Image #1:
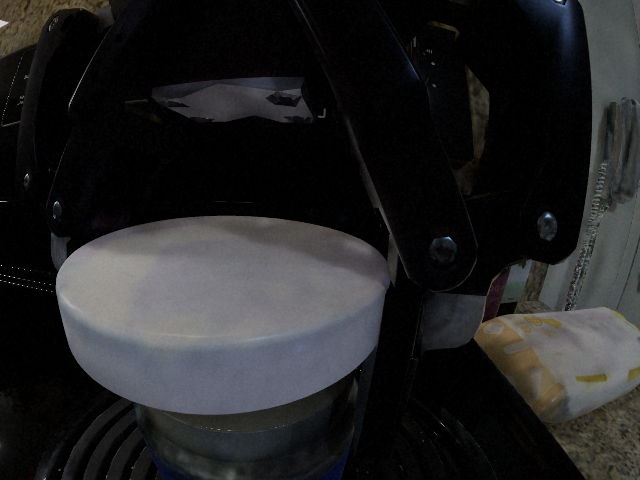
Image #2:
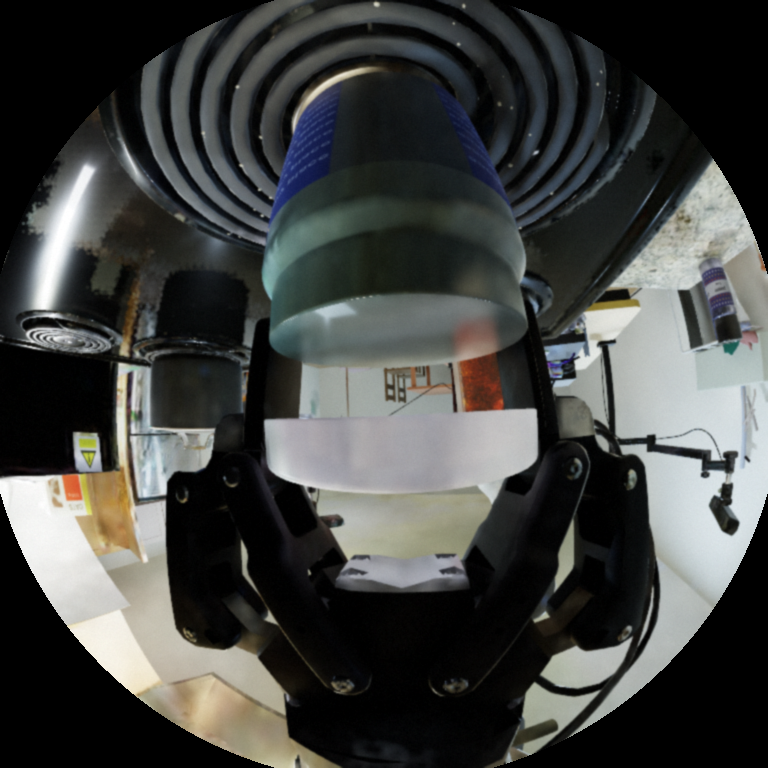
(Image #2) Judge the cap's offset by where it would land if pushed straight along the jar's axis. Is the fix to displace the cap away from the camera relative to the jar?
No
